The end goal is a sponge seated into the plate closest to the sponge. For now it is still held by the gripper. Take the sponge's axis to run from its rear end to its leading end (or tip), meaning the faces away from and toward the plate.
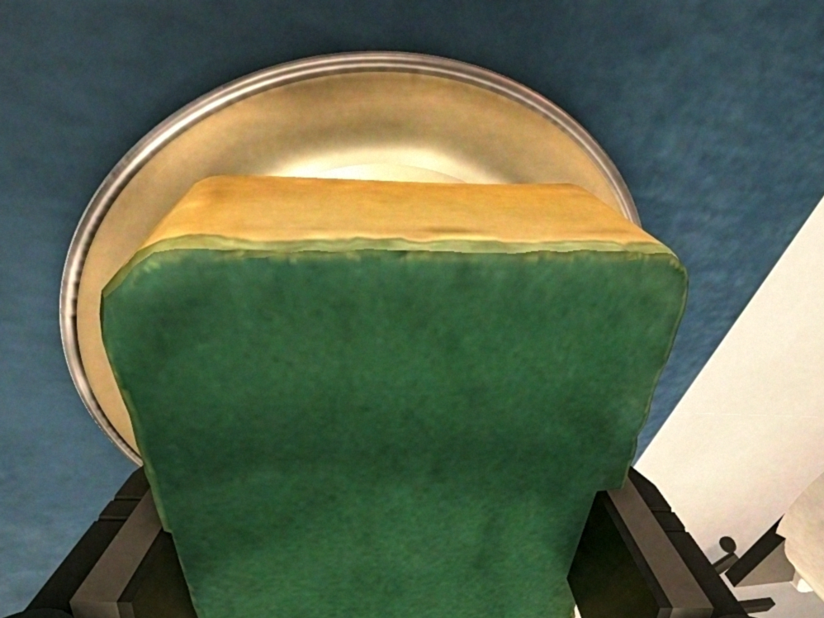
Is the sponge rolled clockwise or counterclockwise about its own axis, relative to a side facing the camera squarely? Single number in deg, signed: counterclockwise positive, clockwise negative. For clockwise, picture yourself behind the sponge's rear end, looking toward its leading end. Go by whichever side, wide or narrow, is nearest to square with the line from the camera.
-10
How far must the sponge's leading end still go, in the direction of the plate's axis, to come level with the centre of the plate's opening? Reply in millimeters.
24 mm
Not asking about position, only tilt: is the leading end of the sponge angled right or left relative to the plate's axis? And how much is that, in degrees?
0 degrees
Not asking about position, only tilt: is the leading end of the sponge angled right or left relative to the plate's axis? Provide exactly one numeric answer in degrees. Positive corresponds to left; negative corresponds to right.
0
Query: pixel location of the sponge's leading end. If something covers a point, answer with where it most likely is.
[390, 438]
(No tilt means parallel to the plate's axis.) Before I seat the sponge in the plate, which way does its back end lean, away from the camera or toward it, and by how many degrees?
Toward the camera, by 5 degrees.
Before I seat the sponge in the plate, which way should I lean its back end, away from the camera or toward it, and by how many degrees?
Away from the camera, by 5 degrees.
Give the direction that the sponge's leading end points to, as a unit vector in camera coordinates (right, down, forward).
[-0.18, -0.49, 0.85]
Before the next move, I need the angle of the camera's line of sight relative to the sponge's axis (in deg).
44
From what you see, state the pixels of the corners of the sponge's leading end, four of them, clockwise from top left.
[165, 166], [607, 183], [504, 576], [243, 612]
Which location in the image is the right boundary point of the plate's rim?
[634, 315]
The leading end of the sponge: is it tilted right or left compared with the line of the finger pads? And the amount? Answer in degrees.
9 degrees left
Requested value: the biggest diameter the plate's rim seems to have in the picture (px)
564
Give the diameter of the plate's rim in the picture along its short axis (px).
445
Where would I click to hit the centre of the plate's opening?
[386, 366]
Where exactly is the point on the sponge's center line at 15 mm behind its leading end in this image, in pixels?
[400, 496]
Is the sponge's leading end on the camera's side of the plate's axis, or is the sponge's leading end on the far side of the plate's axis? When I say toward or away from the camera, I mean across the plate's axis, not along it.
Camera's side
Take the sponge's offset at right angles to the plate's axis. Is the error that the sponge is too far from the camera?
No
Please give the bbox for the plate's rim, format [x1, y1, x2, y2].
[76, 72, 636, 525]
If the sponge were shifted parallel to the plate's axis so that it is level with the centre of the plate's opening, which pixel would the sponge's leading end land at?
[376, 365]
